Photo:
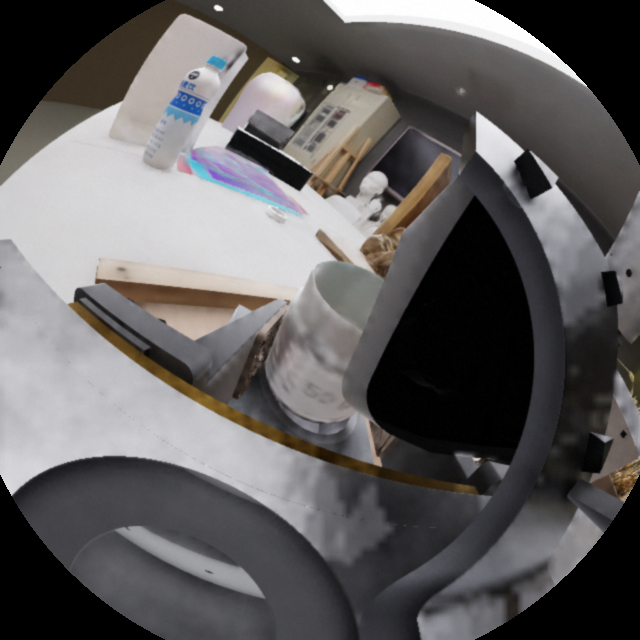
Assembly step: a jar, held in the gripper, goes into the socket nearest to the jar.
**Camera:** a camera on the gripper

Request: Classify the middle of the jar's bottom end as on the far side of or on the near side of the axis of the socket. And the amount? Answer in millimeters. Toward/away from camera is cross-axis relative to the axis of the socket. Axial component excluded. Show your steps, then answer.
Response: Leading end at [316, 377], socket at [313, 387]
Gap along the axis ≈ 10.1 mm
Pushed straight in, it lands at [304, 387]
Its miss has a component of 6.7 px to the near side
Scale that way ≈ 1.26 px/mm
Offset = 6.7 / 1.26 = 5.3 mm
Answer: 5.3 mm to the near side
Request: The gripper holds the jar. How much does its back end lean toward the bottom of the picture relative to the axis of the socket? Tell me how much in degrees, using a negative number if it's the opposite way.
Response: -9
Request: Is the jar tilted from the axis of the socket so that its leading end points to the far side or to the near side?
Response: Far side
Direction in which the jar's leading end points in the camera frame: [-0.39, 0.70, 0.59]
